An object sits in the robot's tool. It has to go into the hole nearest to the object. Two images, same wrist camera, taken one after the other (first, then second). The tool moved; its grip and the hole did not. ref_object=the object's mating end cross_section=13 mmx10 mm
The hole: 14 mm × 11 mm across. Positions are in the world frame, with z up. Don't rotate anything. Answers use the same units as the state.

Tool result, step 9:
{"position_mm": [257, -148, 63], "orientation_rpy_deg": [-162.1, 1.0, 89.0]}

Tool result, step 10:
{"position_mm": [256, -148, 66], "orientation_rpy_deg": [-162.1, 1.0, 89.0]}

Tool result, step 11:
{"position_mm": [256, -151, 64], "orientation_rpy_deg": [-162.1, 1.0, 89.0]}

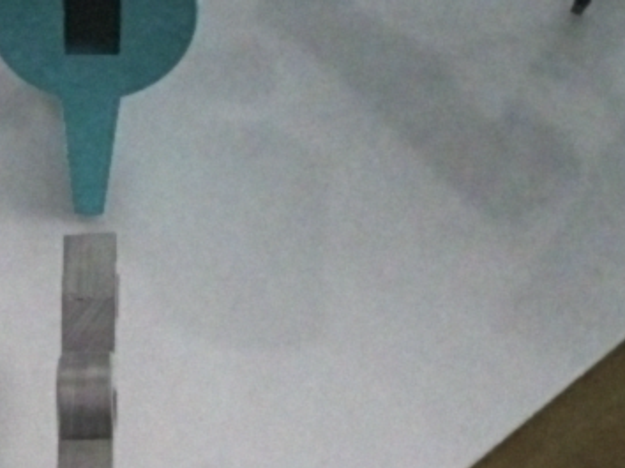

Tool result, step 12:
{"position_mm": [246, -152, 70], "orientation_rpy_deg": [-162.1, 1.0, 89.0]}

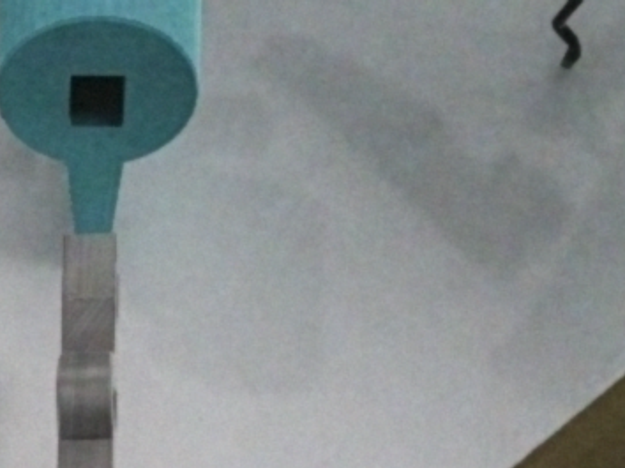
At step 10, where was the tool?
[256, -148, 66]
